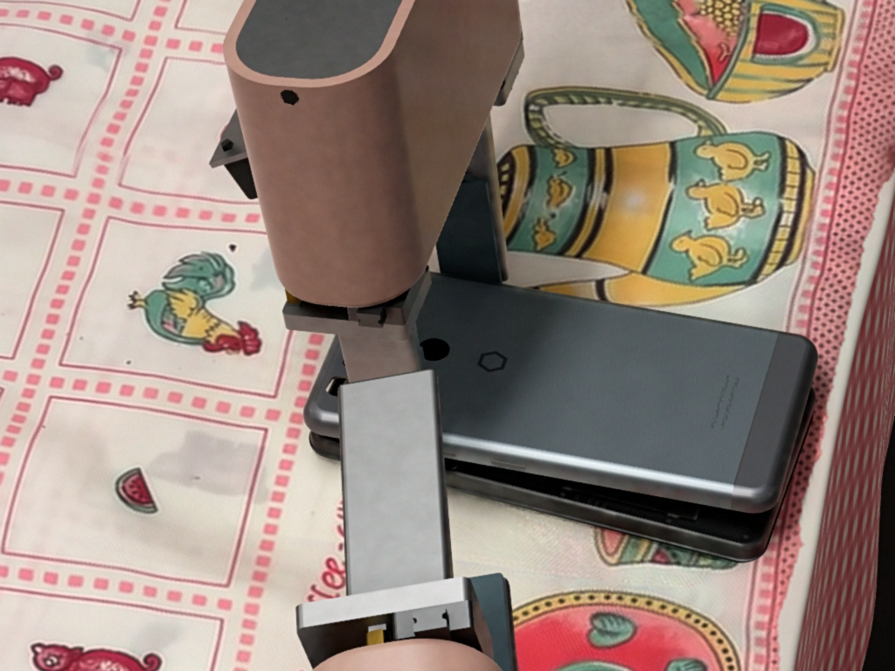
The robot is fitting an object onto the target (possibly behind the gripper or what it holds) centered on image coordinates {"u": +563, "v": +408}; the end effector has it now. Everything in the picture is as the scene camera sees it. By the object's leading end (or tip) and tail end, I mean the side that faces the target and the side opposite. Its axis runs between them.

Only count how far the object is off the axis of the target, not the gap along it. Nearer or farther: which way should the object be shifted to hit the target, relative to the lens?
Nearer
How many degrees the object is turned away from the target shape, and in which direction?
3° counterclockwise
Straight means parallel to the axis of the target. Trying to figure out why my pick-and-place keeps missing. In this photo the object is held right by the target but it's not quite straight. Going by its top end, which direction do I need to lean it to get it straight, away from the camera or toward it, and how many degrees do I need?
Toward the camera, 5°
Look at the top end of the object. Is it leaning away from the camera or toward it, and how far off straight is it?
Away from the camera, 5 degrees
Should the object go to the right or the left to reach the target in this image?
The right
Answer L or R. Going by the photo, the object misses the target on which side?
L
